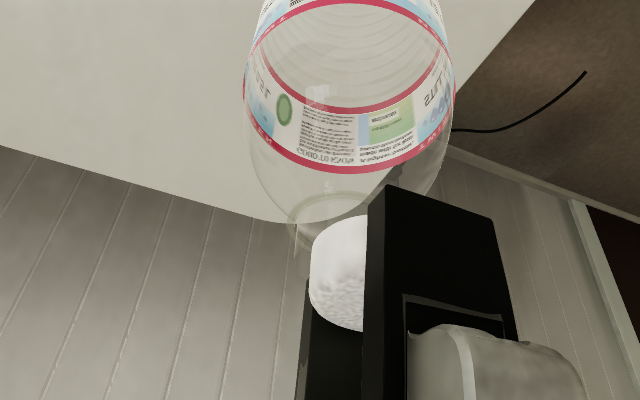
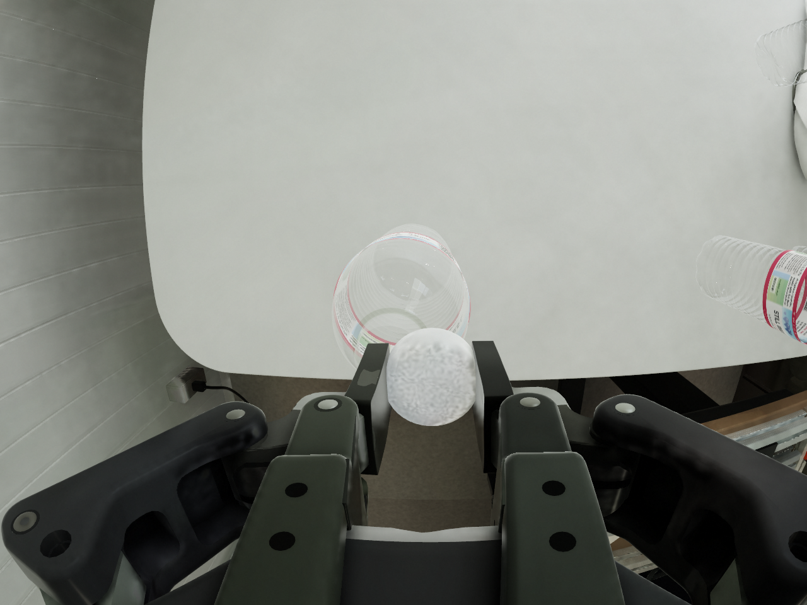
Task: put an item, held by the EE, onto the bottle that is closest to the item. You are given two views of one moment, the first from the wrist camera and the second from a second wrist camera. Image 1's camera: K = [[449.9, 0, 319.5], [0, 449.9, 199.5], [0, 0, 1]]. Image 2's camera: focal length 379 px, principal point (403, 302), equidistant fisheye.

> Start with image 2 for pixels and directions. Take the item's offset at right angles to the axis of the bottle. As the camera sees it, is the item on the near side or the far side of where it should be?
the far side
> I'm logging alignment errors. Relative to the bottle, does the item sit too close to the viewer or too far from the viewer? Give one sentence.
It sits too far from the viewer.
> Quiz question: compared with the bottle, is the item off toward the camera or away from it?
Away from it
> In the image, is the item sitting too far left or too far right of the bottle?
Right
